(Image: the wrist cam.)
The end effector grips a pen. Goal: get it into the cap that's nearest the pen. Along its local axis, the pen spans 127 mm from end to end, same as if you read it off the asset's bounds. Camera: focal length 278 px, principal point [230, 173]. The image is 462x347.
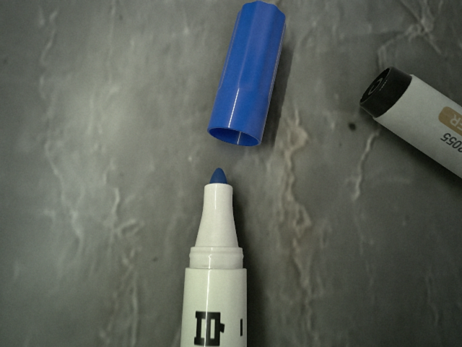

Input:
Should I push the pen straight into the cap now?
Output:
Not yet. Tilt the pen's back end 11.5 deg left and 10.2 deg away from the camera, pivoting on its leading end. Then slide it straight in.
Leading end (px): [219, 167]
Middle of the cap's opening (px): [233, 137]
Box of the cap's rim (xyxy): [210, 128, 257, 145]
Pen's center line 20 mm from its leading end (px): [216, 250]
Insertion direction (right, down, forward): [0.23, -0.96, 0.14]
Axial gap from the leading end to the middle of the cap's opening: 8 mm
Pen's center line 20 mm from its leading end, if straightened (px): [199, 247]
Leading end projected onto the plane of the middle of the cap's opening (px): [226, 135]
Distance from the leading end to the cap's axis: 2 mm
